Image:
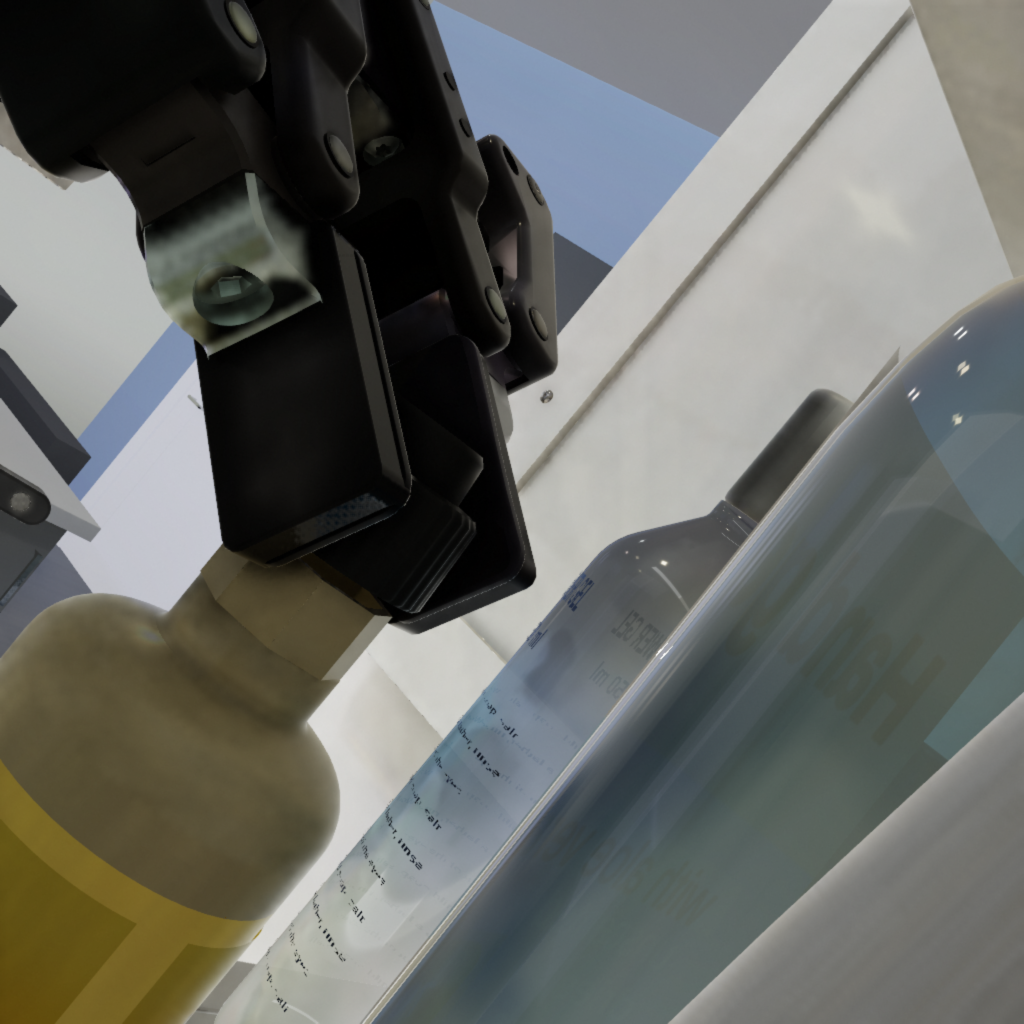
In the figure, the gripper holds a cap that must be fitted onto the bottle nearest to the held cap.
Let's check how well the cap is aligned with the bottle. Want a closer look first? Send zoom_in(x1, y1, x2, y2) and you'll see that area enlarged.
zoom_in(170, 330, 520, 680)
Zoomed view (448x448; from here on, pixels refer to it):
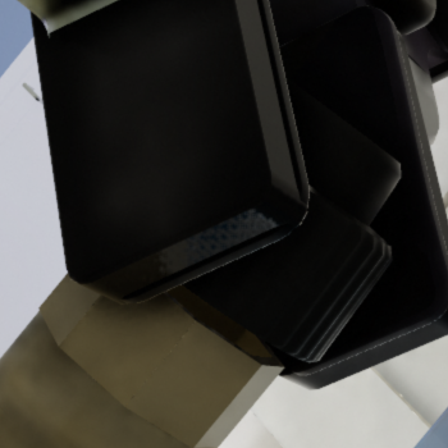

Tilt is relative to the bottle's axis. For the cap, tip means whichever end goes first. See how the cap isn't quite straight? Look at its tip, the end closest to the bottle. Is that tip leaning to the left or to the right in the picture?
Right

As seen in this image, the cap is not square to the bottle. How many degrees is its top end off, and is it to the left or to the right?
3 degrees, to the left

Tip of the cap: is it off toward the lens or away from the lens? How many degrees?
Toward the lens, 2°

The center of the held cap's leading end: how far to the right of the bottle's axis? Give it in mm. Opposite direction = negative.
-1

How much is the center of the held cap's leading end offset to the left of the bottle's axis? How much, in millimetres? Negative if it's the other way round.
1
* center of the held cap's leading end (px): [203, 281]
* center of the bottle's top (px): [196, 297]
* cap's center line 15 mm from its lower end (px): [294, 157]
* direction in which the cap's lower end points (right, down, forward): [-0.59, 0.80, 0.00]
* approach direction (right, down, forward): [-0.64, 0.77, 0.03]
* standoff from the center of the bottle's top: 2 mm
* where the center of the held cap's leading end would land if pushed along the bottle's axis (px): [192, 295]
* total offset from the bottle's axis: 1 mm
